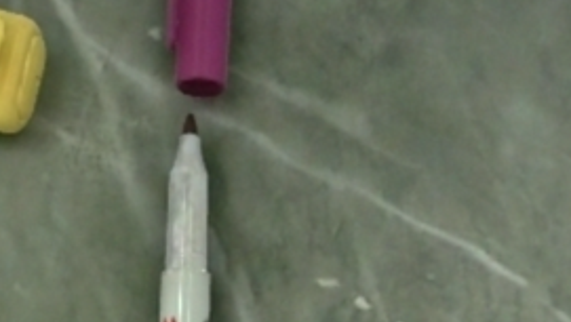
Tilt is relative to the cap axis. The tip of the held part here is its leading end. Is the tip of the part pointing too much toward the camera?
No

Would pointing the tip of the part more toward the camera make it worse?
No

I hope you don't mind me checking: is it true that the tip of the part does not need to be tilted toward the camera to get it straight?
No

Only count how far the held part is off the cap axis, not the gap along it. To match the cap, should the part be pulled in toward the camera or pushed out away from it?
Pushed out

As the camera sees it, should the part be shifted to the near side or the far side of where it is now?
the far side

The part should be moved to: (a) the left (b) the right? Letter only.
b

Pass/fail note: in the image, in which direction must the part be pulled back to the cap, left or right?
Right

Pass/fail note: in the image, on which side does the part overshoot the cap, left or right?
Left
